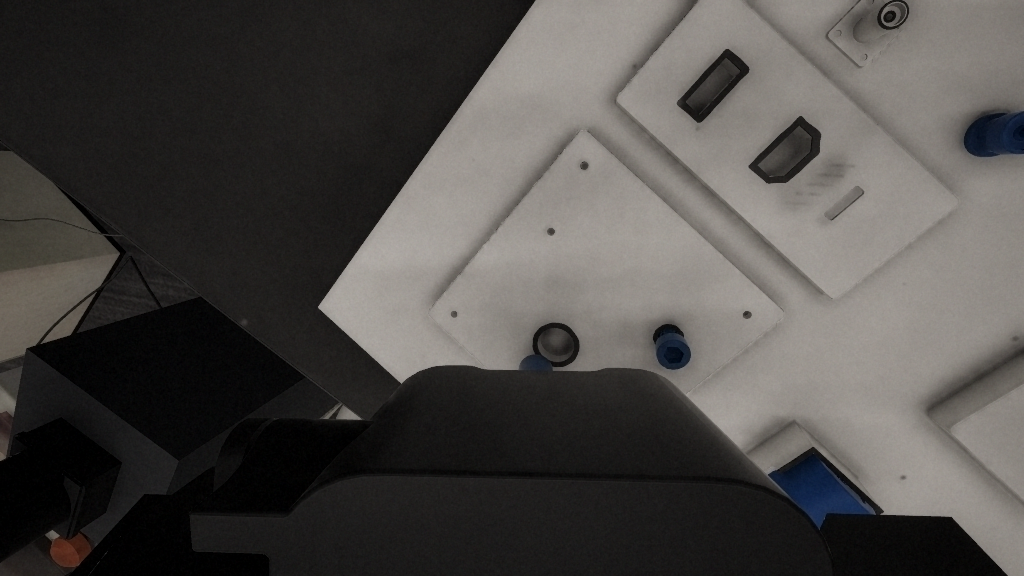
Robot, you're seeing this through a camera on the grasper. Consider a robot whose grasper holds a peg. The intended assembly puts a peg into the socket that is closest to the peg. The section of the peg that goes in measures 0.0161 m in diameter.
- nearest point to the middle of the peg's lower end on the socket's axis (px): x=554, y=348
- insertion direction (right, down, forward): [0.23, -0.25, 0.94]
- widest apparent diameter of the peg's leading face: 34 px
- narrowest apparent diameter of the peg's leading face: 32 px
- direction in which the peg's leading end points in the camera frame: [0.06, -0.18, 0.98]
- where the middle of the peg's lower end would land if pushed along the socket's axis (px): x=536, y=367
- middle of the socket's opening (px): x=555, y=345
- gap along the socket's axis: 3.5 mm
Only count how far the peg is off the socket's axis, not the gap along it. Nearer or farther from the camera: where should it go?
nearer
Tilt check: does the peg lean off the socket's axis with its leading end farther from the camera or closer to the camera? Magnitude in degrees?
7° farther
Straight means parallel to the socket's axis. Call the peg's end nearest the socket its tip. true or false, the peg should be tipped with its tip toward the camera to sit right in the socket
true
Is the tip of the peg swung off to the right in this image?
No.
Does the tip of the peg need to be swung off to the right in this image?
Yes.
